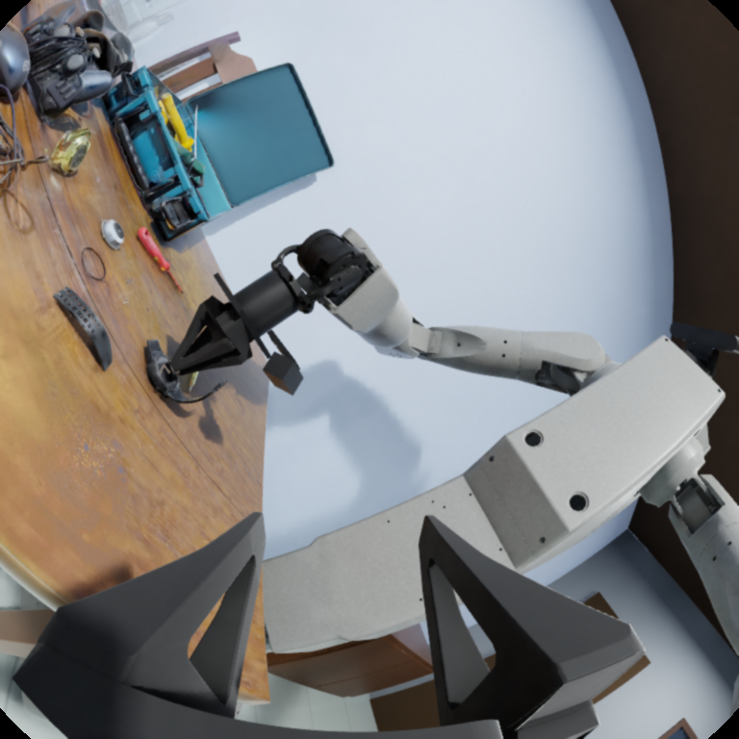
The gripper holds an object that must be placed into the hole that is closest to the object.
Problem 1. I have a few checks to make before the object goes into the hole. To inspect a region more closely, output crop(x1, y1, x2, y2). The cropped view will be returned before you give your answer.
crop(110, 320, 210, 420)
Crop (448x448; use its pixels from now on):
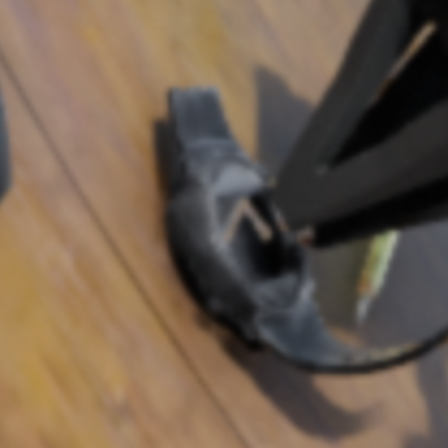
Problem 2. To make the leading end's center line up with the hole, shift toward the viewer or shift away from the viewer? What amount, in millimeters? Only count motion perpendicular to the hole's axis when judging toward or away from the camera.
Hard to tell from this view: probably between 8.0 mm toward and 2.0 mm away. I'd look again from closer, or from another side.
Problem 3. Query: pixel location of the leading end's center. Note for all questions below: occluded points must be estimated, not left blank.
[286, 215]
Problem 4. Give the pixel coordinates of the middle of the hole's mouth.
[258, 233]
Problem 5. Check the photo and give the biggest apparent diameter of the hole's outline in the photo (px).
143
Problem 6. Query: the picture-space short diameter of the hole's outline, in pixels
64
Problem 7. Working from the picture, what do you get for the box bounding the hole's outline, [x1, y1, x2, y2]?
[216, 167, 300, 300]
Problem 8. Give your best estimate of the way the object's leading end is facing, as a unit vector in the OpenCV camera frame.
[-0.88, 0.44, -0.17]
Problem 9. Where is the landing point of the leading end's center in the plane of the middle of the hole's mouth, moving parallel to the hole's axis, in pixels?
[264, 227]
